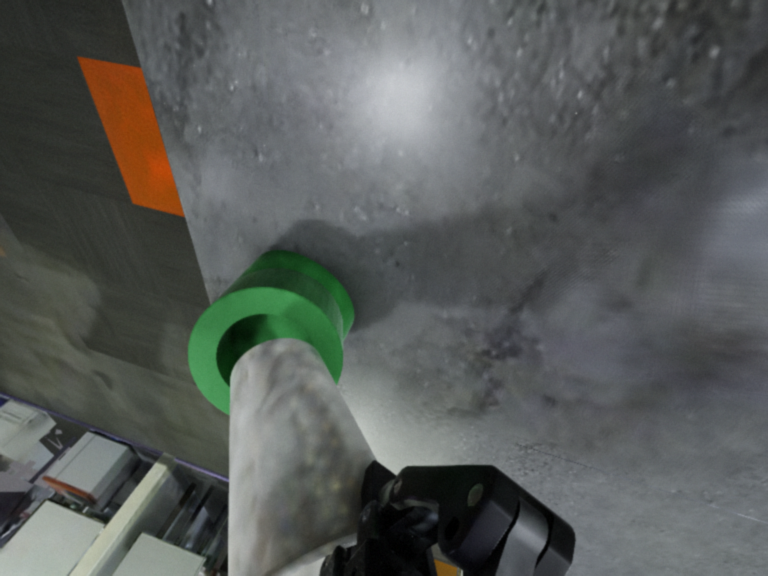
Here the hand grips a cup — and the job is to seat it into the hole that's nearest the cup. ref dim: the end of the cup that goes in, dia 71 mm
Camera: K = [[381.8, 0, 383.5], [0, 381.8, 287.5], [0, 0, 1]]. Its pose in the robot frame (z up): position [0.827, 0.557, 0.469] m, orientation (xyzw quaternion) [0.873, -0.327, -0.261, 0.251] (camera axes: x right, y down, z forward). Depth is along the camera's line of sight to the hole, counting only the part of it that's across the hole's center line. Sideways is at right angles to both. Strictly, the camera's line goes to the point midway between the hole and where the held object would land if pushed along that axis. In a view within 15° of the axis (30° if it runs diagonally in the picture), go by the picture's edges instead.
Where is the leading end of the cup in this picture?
(277, 372)

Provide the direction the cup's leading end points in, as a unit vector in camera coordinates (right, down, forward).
[-0.39, -0.51, 0.77]

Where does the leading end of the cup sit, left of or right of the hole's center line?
Right

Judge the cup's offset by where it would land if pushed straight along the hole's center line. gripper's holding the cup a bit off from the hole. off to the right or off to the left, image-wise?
to the right

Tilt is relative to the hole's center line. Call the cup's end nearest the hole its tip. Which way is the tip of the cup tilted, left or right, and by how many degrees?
Left, 22.2 degrees

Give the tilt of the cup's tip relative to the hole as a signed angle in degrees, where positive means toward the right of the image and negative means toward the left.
-22.2°

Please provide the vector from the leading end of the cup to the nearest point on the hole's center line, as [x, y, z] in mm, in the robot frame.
[-5.6, 8.8, 3.5]

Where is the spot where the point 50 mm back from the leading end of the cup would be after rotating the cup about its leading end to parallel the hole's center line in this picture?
(264, 412)

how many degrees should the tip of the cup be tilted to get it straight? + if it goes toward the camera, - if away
-8.1°

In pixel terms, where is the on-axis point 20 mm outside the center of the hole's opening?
(261, 372)

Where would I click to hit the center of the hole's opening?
(267, 359)

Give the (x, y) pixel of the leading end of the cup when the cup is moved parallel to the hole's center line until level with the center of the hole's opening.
(281, 360)

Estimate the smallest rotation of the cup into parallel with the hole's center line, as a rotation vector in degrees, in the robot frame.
[-20, -1, 13]

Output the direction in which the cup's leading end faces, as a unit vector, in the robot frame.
[-0.51, 0.40, -0.76]
